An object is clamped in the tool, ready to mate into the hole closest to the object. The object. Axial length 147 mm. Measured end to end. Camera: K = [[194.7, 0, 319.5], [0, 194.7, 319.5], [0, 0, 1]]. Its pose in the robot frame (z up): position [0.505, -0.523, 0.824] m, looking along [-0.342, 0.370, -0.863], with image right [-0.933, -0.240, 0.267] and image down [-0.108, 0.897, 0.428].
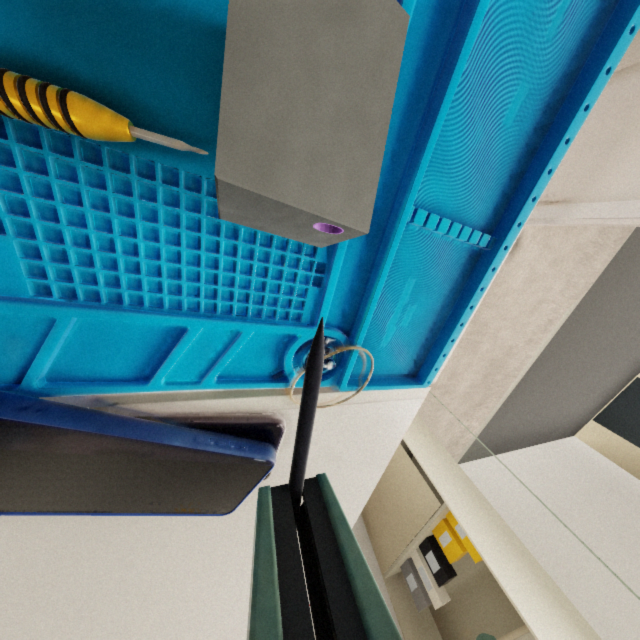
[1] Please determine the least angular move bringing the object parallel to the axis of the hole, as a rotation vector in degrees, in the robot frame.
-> [4, 1, -2]

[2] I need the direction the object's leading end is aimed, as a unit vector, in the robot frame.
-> [0.04, -0.98, -0.20]

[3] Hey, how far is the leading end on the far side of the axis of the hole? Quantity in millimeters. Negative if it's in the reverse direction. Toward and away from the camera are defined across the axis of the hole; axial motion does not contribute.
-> 1.7

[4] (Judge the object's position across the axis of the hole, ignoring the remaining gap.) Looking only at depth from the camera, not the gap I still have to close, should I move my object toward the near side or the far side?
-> Toward the near side.

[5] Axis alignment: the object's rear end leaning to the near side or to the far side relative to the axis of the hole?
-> Far side

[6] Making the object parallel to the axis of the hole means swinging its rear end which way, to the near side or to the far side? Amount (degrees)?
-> 4 degrees to the near side

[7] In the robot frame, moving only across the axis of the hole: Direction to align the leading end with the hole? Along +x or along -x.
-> +x

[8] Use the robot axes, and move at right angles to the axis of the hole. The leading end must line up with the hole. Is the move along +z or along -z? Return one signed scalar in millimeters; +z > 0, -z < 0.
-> 0.6
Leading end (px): (322, 317)
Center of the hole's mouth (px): (328, 228)
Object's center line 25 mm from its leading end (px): (312, 382)
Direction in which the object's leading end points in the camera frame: [0.15, -0.97, -0.21]
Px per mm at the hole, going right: 3.2
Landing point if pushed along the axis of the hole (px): (336, 232)
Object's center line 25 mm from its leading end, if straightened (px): (311, 384)
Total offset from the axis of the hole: 3.3 mm
